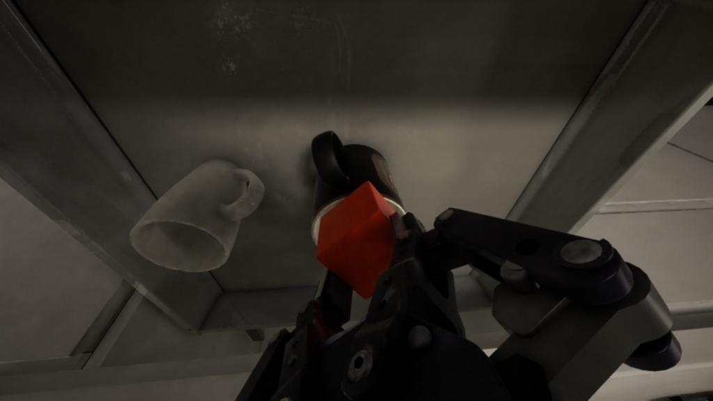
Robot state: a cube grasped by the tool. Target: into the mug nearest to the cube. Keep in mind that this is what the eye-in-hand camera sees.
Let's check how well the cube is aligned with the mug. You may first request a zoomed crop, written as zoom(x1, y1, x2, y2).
zoom(180, 50, 480, 350)
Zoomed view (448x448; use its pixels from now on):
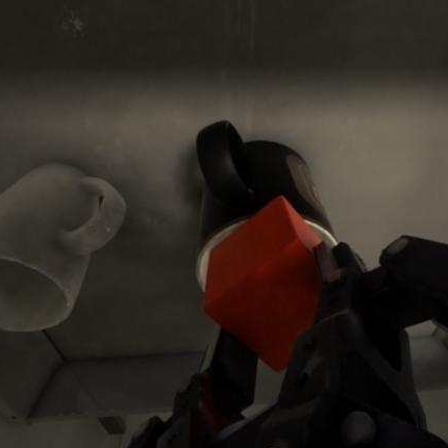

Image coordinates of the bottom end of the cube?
(273, 253)

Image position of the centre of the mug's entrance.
(269, 271)

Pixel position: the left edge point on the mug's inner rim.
(201, 281)

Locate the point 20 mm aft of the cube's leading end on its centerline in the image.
(278, 274)

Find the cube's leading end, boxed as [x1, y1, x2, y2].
[208, 193, 335, 305]

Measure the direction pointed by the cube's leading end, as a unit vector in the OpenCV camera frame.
[-0.09, -0.42, 0.90]

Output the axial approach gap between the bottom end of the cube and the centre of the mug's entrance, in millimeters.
12.7

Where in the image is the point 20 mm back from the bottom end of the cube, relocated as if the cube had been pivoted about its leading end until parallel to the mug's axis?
(278, 282)

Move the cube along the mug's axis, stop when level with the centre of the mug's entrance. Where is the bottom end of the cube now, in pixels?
(271, 237)

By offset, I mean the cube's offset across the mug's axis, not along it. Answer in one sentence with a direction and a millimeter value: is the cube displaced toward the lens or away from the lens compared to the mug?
It is displaced 28.6 mm toward the lens.

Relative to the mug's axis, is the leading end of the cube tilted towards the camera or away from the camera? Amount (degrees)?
16° away

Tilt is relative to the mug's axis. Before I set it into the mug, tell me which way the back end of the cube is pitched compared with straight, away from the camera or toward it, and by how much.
Toward the camera by 16°

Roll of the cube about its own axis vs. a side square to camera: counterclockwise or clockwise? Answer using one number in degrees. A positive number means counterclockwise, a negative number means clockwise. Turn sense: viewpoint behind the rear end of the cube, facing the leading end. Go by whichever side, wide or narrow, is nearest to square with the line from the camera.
27
